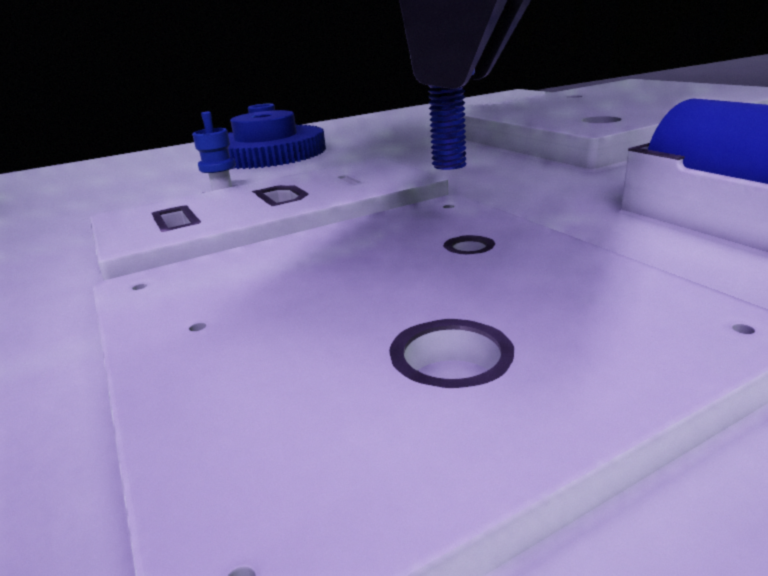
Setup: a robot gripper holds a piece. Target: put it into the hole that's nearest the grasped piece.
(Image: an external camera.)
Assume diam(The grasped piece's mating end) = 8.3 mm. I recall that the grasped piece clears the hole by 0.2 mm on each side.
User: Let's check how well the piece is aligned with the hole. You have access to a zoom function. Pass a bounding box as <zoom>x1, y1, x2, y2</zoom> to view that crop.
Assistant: <zoom>320, 60, 580, 320</zoom>
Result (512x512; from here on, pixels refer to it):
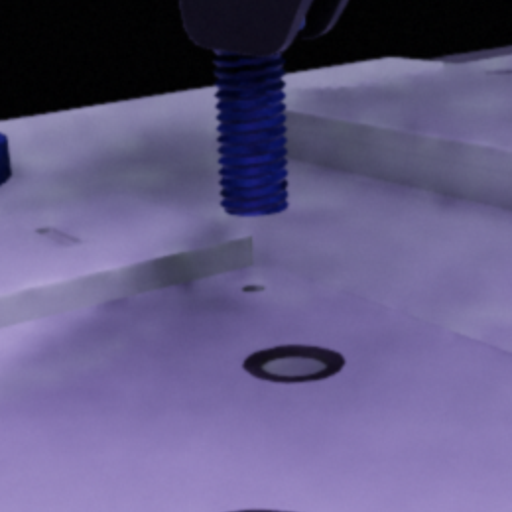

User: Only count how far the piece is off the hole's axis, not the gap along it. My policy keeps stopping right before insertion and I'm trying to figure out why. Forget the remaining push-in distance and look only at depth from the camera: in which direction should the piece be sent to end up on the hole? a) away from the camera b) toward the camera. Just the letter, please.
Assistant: b

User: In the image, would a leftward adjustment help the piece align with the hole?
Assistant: No

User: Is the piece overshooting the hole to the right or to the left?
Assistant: left

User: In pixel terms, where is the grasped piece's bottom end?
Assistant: (254,207)

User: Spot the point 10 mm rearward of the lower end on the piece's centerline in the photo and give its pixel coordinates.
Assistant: (251,124)

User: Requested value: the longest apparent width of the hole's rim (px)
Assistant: 68 px

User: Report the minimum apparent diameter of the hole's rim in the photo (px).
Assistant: 26 px

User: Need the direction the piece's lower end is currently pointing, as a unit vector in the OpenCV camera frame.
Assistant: [0.09, 0.89, 0.45]

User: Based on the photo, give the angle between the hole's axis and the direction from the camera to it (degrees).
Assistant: 67.7°

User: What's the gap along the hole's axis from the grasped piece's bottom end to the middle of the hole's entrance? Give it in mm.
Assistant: 20.3 mm

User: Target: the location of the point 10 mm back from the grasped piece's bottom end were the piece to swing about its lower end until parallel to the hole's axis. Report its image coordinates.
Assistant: (252,123)

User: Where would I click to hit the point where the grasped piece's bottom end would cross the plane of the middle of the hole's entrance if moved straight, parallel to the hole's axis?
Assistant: (257,361)
